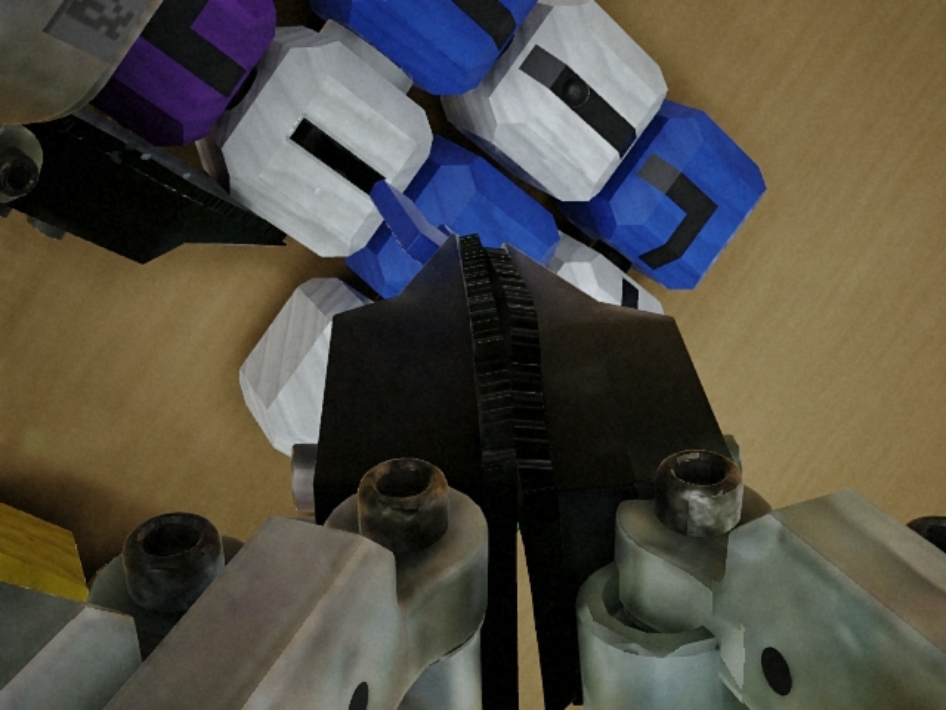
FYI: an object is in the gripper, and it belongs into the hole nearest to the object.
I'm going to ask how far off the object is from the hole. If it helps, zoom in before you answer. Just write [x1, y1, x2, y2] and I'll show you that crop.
[230, 0, 530, 300]
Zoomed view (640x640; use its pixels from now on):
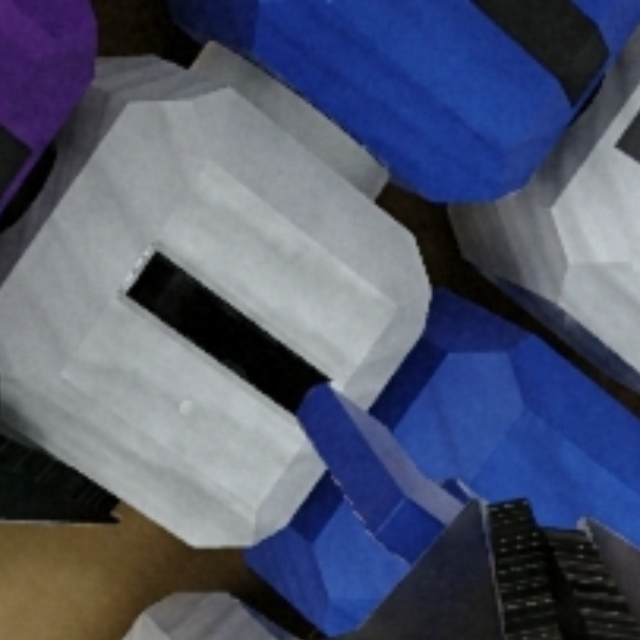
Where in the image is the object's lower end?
(393, 454)
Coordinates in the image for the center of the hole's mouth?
(233, 339)
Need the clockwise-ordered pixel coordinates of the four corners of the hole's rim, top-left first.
(159, 251), (334, 381), (304, 424), (127, 296)
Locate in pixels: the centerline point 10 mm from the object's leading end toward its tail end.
(435, 512)
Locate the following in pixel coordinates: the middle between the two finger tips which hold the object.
(517, 566)
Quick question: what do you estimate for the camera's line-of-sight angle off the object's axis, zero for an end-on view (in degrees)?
25°
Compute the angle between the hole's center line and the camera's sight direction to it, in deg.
23°
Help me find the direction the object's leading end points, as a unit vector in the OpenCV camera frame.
[-0.29, -0.45, 0.84]
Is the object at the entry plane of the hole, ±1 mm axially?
No
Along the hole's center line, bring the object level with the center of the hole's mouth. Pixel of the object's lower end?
(247, 354)
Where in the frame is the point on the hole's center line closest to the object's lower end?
(378, 438)
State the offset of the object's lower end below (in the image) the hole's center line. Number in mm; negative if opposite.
+1
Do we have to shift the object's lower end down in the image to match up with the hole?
No
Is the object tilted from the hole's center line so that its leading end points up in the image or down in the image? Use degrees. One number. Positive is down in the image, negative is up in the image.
-4
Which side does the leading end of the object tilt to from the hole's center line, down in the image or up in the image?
Up
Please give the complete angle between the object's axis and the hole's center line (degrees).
9°
